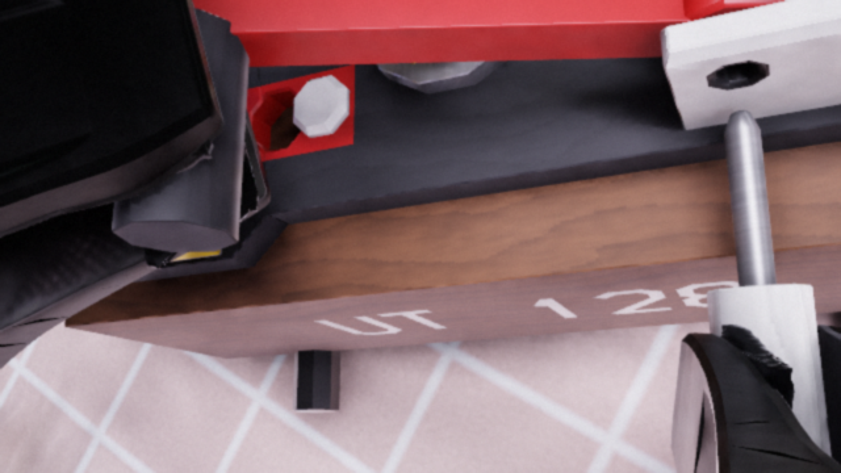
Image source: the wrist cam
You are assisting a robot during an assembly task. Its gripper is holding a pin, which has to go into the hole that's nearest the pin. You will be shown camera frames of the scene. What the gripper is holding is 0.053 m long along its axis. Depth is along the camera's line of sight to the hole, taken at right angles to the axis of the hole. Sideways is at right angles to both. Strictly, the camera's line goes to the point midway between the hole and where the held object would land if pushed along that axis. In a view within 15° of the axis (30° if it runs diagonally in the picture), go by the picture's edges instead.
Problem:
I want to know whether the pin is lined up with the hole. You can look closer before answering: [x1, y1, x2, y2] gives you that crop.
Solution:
[481, 0, 841, 360]
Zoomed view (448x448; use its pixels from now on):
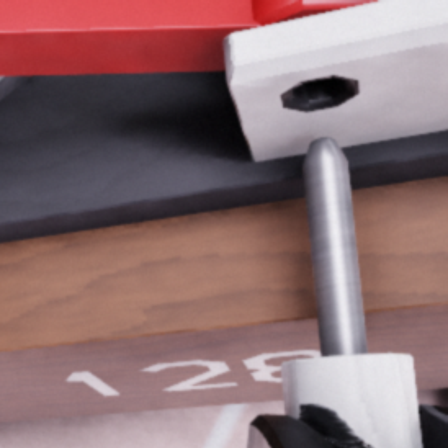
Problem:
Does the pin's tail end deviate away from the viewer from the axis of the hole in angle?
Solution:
Yes
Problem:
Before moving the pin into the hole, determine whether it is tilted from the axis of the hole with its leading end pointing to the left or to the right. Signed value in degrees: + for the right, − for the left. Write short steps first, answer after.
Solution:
Leading end at (322, 139)
30 mm back along its center line: (348, 392)
If it were straight, that would be at (354, 388)
The difference has a component of 7.1 px to the left
At about 9.61 px/mm, that's 7.1 / 9.61 = 0.7 mm
Its tail end leans asin(0.7 / 30) = 1° that way, so its leading end points to the right
Final answer: 1
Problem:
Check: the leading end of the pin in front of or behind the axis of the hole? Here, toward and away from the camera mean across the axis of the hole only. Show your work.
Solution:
Leading end at (322, 139), hole at (319, 93)
Gap along the axis ≈ 1.2 mm
Pushed straight in, it lands at (321, 130)
Its miss has a component of 36.3 px away from the viewer
Scale that way ≈ 3.65 px/mm
Offset = 36.3 / 3.65 = 9.9 mm
Final answer: Behind
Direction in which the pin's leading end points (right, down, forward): [-0.04, -0.99, 0.15]
